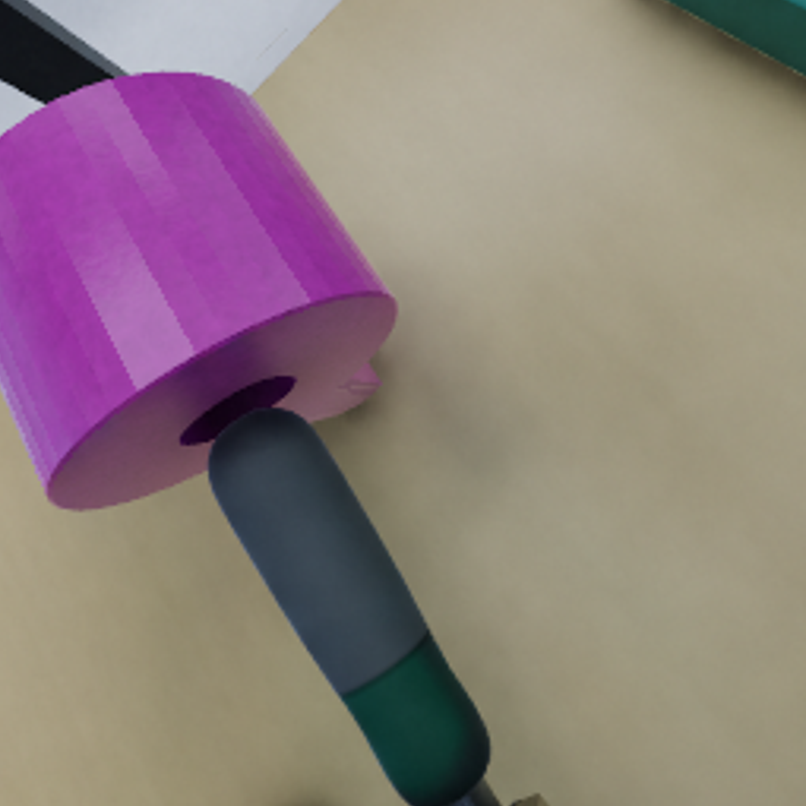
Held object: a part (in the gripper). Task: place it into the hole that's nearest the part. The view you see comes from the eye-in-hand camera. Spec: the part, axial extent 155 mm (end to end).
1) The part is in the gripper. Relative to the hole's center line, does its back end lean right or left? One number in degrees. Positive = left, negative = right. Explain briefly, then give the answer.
Leading end at x=241, y=419
50 mm back along its center line: x=387, y=671
If it were straight, that would be at x=383, y=674
The difference has a component of 4.3 px right
At about 6.07 px/mm, that's 4.3 / 6.07 = 0.7 mm
Its back end leans asin(0.7 / 50) = 1° that way, so its leading end points left
=> -1
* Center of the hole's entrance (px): x=239, y=411
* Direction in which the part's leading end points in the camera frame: [-0.52, -0.80, 0.30]
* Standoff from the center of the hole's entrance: 2.1 mm
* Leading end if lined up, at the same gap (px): x=244, y=420
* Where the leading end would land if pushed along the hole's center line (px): x=236, y=410
